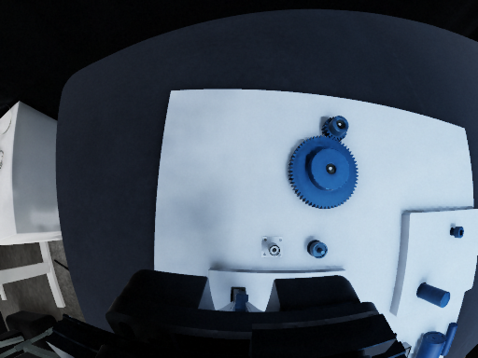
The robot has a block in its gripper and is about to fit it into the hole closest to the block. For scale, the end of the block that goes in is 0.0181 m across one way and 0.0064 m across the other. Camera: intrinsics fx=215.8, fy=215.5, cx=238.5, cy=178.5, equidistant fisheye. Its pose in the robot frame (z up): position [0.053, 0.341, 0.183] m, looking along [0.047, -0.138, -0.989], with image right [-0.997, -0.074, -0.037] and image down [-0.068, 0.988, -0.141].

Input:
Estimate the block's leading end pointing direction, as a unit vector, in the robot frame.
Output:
[0.02, -0.01, -1.00]
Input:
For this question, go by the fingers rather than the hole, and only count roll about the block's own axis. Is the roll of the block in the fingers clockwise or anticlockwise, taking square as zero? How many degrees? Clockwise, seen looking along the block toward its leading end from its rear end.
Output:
Clockwise, 7°
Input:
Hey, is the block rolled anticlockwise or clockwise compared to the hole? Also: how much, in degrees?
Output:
Clockwise, 6°
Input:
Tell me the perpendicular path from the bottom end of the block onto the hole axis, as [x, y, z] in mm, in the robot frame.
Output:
[2.4, -0.1, 0.0]
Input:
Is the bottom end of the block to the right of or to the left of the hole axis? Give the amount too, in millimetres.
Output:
Right, 2.4 mm
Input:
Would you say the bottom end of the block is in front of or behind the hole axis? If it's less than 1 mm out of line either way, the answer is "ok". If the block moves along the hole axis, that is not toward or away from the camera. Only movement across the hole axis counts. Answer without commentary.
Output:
ok
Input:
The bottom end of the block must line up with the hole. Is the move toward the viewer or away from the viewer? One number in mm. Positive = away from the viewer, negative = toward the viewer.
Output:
-0.1
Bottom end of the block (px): [240, 300]
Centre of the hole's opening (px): [237, 299]
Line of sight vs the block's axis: 25°
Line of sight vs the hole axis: 24°
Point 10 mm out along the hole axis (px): [237, 304]
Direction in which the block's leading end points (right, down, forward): [0.02, 0.14, 0.99]
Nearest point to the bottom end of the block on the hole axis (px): [237, 300]
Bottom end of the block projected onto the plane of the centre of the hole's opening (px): [240, 300]
